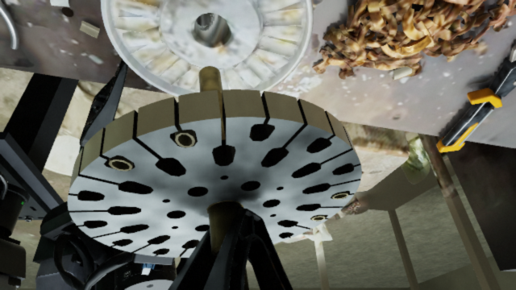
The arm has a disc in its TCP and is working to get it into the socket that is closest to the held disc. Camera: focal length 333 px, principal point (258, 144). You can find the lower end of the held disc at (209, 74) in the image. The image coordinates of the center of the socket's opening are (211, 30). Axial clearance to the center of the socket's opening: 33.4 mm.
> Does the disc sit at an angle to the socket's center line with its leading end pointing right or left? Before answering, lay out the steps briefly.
Leading end at (209, 74)
50 mm back along its center line: (216, 139)
If it were straight, that would be at (205, 139)
The difference has a component of 11.6 px right
At about 1.94 px/mm, that's 11.6 / 1.94 = 6.0 mm
Its back end leans asin(6.0 / 50) = 7° that way, so its leading end points left
=> Left

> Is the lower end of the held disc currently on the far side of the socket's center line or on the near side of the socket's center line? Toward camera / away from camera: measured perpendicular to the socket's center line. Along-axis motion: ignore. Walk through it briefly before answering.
Leading end at (209, 74), socket at (211, 30)
Gap along the axis ≈ 33.4 mm
Pushed straight in, it lands at (211, 40)
Its miss has a component of 9.1 px to the far side
Scale that way ≈ 1.29 px/mm
Offset = 9.1 / 1.29 = 7.1 mm
=> Far side

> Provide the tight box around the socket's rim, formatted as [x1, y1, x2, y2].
[191, 13, 230, 47]

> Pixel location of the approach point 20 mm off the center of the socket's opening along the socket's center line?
(209, 50)

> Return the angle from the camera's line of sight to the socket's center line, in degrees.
35

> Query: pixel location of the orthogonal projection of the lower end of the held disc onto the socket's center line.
(208, 65)
